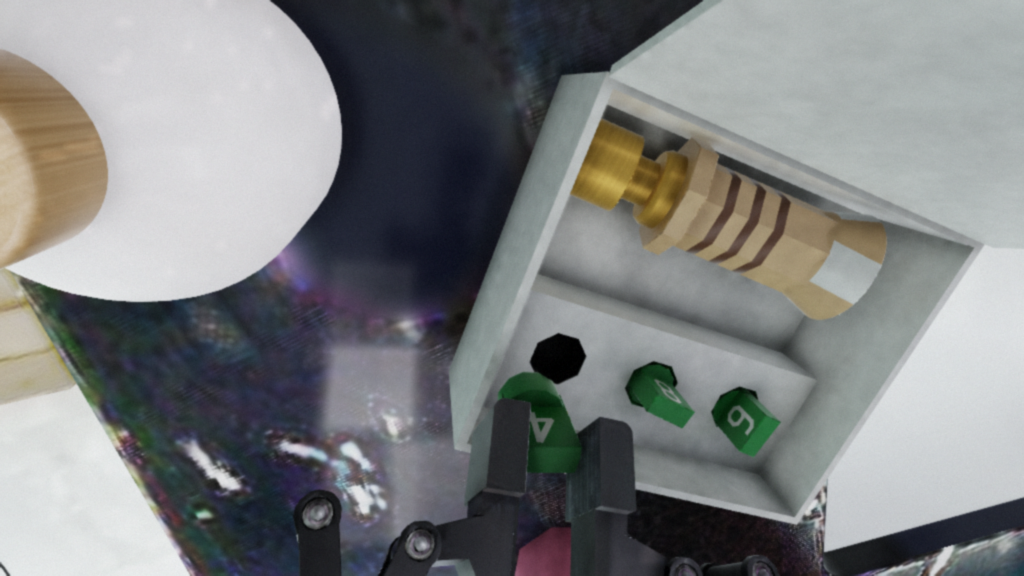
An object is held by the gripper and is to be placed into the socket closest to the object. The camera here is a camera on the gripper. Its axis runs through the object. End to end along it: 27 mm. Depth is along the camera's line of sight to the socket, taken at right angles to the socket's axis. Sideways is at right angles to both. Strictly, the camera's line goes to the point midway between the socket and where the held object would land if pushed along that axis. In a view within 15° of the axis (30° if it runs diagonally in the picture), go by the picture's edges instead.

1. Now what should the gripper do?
Move the object 12.7 mm right and 12.7 mm away from the camera. Then push it straight in.
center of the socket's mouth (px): (558, 359)
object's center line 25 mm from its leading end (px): (543, 454)
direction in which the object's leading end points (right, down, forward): [-0.13, -0.33, 0.93]
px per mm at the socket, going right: 3.0
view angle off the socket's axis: 32 degrees
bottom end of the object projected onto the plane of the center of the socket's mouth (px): (509, 341)
